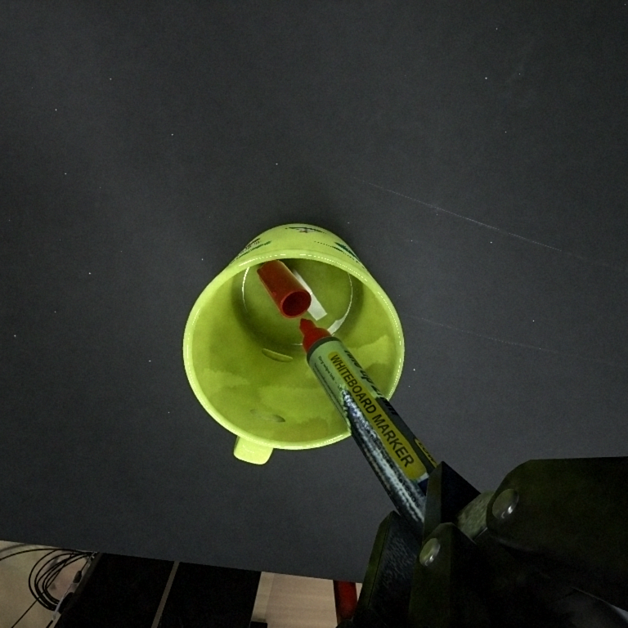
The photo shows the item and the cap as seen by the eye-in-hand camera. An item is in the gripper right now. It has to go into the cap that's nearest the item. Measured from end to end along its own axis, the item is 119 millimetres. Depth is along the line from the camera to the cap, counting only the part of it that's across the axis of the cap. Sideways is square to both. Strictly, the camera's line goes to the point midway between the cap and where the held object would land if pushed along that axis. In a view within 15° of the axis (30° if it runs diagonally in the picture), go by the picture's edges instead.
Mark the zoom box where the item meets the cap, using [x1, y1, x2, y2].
[240, 250, 350, 360]
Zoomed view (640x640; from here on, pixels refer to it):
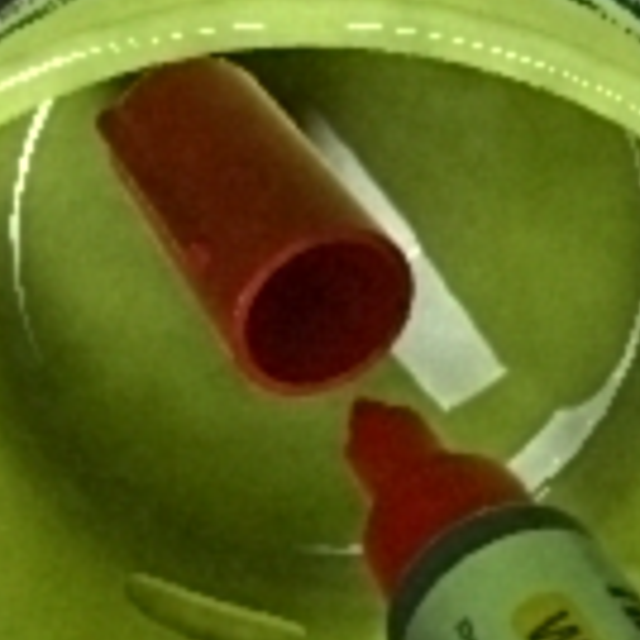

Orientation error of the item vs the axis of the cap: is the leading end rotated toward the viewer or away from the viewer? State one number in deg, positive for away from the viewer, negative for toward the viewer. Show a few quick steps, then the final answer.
Leading end at (358, 403)
20 mm back along its center line: (454, 542)
If it were straight, that would be at (465, 549)
The difference has a component of 12.0 px toward the viewer
At about 8.21 px/mm, that's 12.0 / 8.21 = 1.5 mm
Its rear end leans asin(1.5 / 20) = 4° that way, so its leading end points away from the viewer
Answer: 4

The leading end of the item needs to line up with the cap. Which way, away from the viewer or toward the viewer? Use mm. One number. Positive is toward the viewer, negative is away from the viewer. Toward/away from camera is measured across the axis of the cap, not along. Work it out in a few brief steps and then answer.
Leading end at (358, 403), cap at (324, 314)
Gap along the axis ≈ 10.9 mm
Pushed straight in, it lands at (306, 333)
Its miss has a component of 4.2 px away from the viewer
Scale that way ≈ 8.26 px/mm
Offset = 4.2 / 8.26 = 0.5 mm
Answer: 0.5

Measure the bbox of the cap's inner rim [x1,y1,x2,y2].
[245, 242, 401, 385]

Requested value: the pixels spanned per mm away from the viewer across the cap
8.3

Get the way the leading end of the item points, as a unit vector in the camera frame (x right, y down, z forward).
[-0.40, -0.53, 0.75]

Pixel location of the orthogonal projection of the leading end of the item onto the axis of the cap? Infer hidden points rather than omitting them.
(376, 384)
